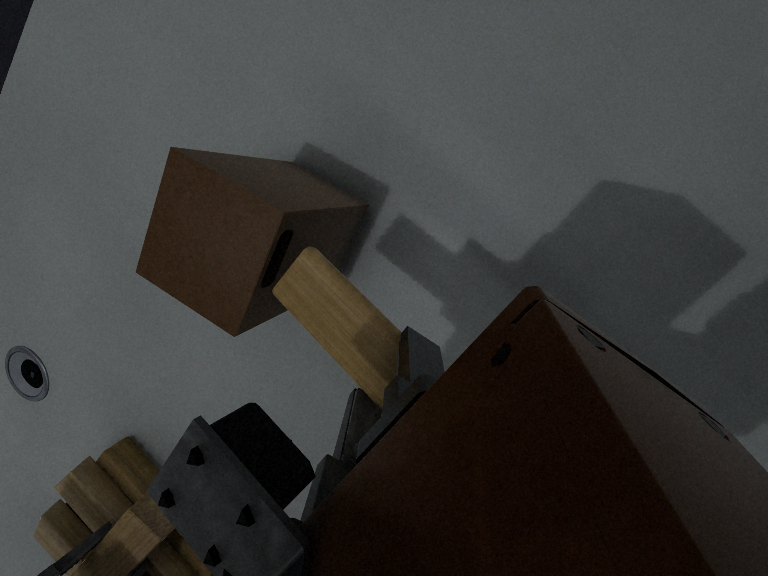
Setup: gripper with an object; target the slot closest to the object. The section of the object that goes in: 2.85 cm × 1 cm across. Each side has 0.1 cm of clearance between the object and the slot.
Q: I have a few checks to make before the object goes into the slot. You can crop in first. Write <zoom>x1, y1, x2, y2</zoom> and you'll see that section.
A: <zoom>200, 160, 490, 450</zoom>
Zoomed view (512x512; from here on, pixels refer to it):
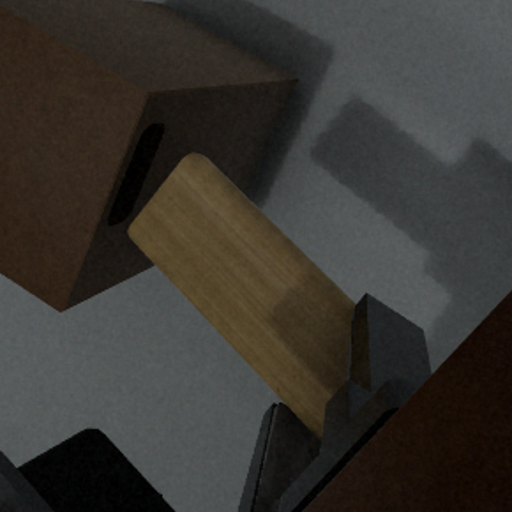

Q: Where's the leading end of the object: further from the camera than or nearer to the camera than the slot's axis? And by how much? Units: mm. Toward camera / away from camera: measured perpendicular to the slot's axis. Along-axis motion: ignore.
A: Nearer, 2.8 mm

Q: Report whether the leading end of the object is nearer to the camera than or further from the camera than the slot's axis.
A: Nearer

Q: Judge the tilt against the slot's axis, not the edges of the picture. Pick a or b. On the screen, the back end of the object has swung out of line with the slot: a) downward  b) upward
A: a

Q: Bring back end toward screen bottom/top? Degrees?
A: Toward screen top, 13°

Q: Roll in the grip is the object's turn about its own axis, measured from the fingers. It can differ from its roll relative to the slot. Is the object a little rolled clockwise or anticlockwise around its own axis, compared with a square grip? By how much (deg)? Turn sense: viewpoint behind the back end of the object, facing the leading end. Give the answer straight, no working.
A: Clockwise, 10°

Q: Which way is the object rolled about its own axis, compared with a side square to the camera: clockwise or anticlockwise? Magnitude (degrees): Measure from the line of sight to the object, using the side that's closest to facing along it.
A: Anticlockwise, 19°

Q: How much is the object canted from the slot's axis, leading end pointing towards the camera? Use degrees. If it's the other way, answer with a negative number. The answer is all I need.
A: -5

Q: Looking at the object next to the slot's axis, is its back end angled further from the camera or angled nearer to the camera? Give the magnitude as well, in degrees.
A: Nearer, 5°

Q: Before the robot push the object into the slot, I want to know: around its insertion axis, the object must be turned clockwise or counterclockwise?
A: Counterclockwise

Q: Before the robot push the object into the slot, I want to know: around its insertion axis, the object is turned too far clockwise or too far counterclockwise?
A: Too far clockwise

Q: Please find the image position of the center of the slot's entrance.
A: (136, 175)

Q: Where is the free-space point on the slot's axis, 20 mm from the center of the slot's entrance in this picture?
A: (199, 213)

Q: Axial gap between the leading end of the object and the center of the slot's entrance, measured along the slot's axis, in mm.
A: 10.1 mm

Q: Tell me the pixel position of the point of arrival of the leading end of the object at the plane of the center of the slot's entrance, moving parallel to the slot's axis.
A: (131, 173)

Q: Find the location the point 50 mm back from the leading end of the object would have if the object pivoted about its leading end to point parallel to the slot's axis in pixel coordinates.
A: (329, 293)
